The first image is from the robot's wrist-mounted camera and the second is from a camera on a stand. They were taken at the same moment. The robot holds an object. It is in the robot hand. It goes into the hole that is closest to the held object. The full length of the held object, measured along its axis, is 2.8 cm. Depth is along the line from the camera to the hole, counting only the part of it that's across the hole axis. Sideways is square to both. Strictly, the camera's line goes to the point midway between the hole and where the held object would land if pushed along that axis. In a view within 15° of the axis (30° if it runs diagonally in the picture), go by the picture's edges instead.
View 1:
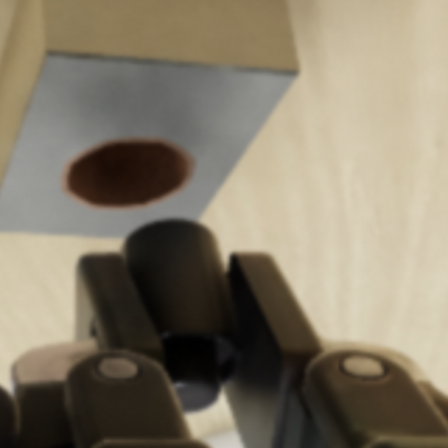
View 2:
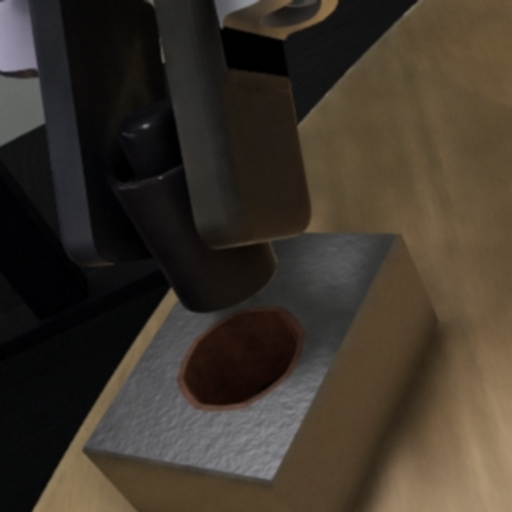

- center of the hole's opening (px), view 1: (127, 175)
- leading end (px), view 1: (168, 249)
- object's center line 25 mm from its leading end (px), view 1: (184, 380)
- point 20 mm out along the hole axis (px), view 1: (138, 280)
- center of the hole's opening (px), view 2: (240, 356)
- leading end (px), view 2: (229, 282)
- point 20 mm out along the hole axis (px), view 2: (183, 270)
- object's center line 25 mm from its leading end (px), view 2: (157, 135)
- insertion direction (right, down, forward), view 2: [0.37, 0.65, 0.66]
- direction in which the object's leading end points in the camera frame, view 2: [0.35, 0.78, 0.52]
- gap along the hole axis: 0.0152 m
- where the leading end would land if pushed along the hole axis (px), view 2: (270, 348)
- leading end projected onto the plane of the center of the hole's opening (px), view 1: (158, 170)

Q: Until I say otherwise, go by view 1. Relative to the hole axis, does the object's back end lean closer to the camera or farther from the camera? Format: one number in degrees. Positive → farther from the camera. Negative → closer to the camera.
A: -11

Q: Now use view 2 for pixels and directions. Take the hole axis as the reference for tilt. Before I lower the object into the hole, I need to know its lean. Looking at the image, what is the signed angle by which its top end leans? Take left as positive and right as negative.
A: -5°

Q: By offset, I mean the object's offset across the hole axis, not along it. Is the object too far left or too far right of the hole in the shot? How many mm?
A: Right, 4.8 mm

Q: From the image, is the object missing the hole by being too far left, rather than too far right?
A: No
